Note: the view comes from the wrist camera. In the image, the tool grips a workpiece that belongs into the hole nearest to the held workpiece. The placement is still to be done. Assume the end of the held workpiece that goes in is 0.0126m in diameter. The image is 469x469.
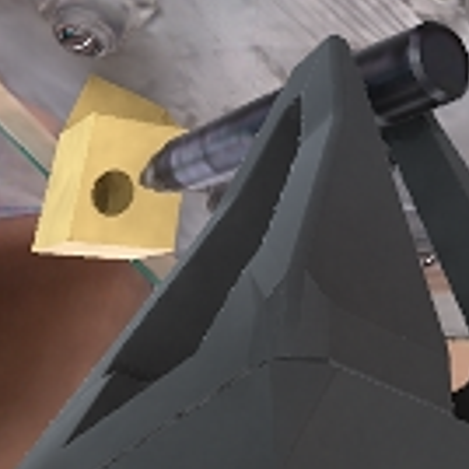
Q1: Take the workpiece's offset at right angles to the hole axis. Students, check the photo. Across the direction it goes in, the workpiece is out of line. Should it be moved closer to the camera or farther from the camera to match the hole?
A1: Closer

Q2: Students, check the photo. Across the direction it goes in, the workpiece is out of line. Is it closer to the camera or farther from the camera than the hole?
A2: Farther
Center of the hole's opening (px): (113, 192)
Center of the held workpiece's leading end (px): (142, 180)
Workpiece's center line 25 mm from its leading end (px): (175, 167)
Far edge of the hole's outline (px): (133, 184)
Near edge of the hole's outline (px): (92, 201)
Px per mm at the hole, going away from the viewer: 3.3

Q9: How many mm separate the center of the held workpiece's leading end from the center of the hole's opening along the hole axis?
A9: Can't tell exactly at this size: probably 10 to 37 mm. A closer look would settle it.
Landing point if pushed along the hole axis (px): (122, 188)
